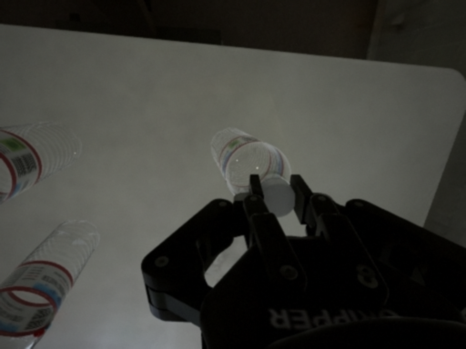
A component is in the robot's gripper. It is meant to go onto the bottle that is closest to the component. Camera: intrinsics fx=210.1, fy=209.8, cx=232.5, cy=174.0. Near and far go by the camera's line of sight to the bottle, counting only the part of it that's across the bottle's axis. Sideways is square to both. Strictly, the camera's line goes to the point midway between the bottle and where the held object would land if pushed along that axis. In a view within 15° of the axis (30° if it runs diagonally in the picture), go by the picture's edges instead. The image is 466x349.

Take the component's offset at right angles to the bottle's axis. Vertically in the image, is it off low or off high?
Low

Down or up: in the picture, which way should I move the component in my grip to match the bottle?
up

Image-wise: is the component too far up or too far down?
Too far down

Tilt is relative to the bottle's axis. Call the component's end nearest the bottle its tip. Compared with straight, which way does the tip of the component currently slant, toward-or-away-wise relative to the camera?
Away from the camera

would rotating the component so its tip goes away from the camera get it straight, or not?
no

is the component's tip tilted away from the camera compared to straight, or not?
yes
